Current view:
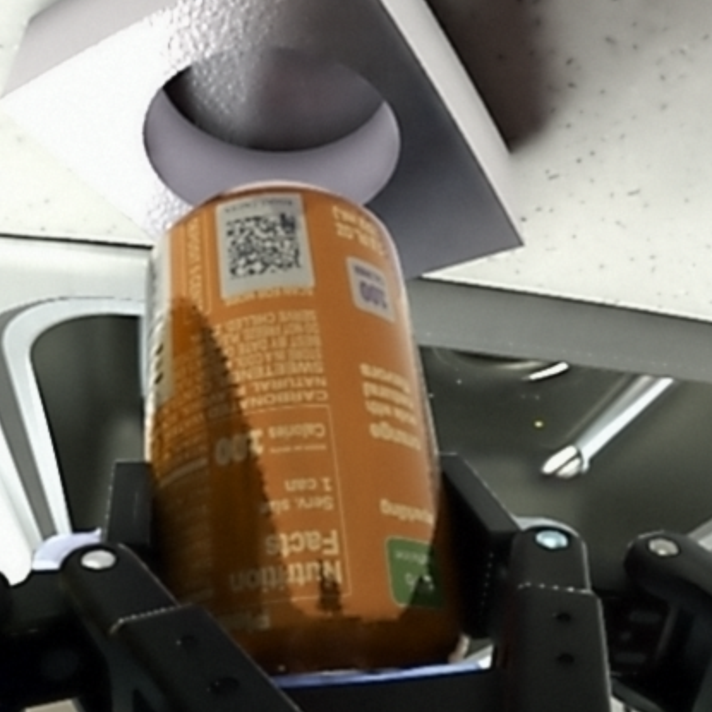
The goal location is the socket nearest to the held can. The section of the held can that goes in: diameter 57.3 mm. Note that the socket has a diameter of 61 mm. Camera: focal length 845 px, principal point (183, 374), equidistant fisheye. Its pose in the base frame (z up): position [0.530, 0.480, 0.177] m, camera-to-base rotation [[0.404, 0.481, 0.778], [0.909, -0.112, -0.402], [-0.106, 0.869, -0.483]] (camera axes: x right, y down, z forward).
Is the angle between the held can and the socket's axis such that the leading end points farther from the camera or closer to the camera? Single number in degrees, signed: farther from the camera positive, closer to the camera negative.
2

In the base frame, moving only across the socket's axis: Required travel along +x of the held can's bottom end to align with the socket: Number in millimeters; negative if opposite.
-11.5

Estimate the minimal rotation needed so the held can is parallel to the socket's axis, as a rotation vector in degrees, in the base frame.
[8, -1, 0]

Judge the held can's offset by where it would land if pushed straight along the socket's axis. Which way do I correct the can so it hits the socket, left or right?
left

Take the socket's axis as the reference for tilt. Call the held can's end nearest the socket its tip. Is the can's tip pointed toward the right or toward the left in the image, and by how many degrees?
Toward the left, 8°

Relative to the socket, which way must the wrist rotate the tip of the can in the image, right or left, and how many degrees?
Right, 8 degrees

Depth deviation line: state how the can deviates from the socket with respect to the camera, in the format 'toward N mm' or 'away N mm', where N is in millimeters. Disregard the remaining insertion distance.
away 11.9 mm

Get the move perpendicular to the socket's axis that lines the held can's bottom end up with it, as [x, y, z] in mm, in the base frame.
[-11.5, 3.2, 0.0]

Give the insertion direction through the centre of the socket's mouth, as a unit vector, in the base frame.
[0.00, 0.00, -1.00]

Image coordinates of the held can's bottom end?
(268, 249)

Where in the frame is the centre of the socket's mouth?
(269, 147)

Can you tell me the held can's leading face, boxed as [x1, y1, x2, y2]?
[167, 177, 369, 308]

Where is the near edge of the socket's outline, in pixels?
(274, 46)

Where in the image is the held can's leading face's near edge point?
(272, 177)

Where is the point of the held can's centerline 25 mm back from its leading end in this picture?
(278, 338)

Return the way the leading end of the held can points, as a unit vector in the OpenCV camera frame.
[-0.03, -0.85, 0.53]

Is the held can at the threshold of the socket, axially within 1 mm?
No

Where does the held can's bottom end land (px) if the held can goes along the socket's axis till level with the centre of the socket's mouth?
(272, 180)
